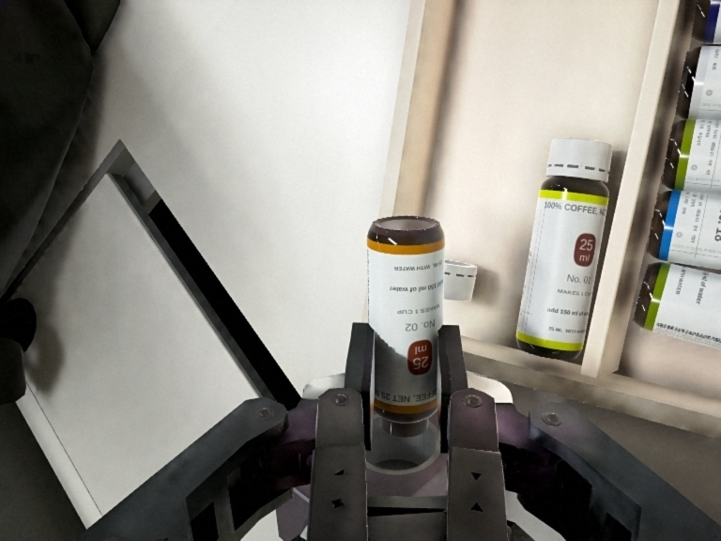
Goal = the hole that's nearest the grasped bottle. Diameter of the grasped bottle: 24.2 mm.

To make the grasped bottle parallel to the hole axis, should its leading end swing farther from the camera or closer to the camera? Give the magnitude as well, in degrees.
9 degrees farther

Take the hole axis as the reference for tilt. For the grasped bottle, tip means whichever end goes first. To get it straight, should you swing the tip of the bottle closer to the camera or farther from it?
farther

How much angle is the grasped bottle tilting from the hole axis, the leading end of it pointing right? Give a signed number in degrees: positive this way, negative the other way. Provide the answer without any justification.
-1

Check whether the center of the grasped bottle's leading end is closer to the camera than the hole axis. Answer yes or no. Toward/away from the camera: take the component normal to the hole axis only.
yes

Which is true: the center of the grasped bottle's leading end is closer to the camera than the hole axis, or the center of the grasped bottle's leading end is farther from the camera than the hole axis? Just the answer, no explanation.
closer
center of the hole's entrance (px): (395, 441)
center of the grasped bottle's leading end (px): (404, 424)
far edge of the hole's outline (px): (395, 414)
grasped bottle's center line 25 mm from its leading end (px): (404, 356)
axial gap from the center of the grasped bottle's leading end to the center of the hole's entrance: 10 mm
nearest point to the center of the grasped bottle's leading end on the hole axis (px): (395, 418)
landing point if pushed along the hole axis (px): (404, 446)
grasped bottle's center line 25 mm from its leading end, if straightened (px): (404, 363)
